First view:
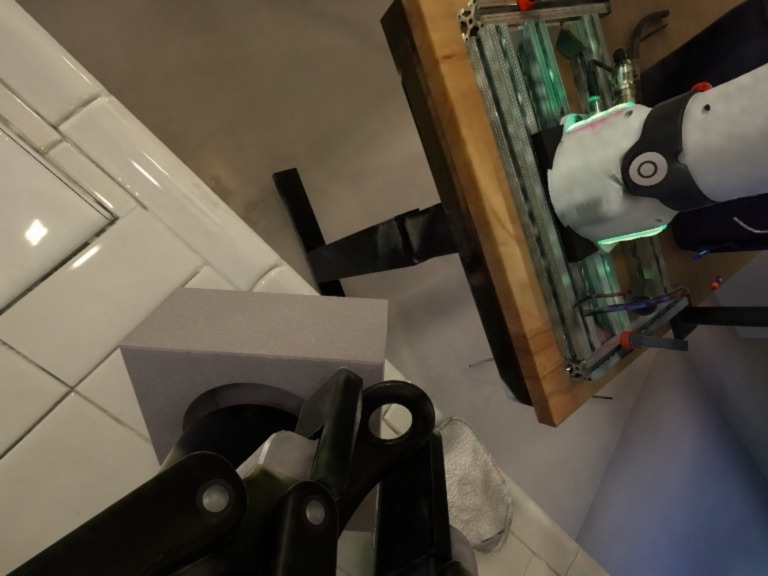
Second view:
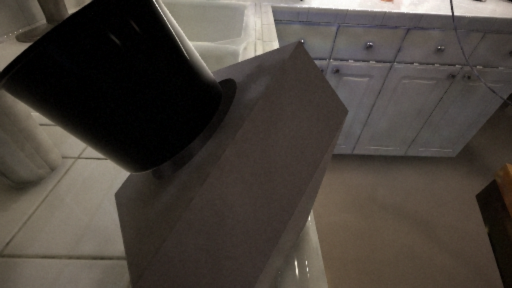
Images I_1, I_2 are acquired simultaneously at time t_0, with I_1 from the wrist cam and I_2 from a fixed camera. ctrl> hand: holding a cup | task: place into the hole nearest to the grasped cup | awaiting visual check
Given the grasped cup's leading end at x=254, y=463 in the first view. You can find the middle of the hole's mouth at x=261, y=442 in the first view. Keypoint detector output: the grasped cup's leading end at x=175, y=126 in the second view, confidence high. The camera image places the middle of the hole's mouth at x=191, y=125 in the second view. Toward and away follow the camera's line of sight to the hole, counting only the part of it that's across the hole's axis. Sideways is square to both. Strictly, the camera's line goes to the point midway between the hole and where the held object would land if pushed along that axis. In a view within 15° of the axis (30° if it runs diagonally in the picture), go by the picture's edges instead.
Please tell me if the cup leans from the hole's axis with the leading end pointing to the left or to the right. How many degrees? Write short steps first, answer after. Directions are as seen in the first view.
Leading end at x=254, y=463
10 mm back along its center line: x=249, y=480
If it were straight, that would be at x=246, y=483
The difference has a component of 1.3 px to the right
At about 2.28 px/mm, that's 1.3 / 2.28 = 0.6 mm
Its tail end leans asin(0.6 / 10) = 3° that way, so its leading end points to the left
Answer: left, 3°
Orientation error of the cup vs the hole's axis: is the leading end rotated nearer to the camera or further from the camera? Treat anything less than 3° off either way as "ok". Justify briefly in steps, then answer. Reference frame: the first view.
If it were straight, the cup would be seen about 55° from end-on
It's seen about 45° from end-on
Its tail end leans 55 - 45 = 10° nearer to the camera, so its leading end points further from the camera
Answer: further
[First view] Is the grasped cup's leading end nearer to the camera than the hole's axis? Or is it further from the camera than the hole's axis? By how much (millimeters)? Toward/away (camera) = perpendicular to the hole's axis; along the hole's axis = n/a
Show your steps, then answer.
The first view: leading end at x=254, y=463, hole at x=261, y=442
The second view: leading end at x=175, y=126, hole at x=191, y=125
Let g be the gap along the axis, d the offset away from the first view's camera, and s the offset to the right in the first view
s ≈ 0.7 mm
In the first view it looks 9.2 mm out along the axis: 0.79 g + 0.61 d = 9.2
In the second view it looks 6.5 mm across the axis (down is positive): 0.98 d + 0.19 s = 6.5
Solving: g = 6.6 mm, d = 6.5 mm
Answer: further, 6.5 mm
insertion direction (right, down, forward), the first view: [0.05, -0.47, 0.88]
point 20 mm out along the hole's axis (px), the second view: x=163, y=103
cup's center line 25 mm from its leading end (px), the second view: x=142, y=93
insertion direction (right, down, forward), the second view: [0.65, 0.56, 0.52]
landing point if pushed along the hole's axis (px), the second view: x=184, y=133
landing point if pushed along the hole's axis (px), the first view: x=259, y=451
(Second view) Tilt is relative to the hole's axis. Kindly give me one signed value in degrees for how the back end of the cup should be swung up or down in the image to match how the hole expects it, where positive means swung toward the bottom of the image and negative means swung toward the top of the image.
+9°
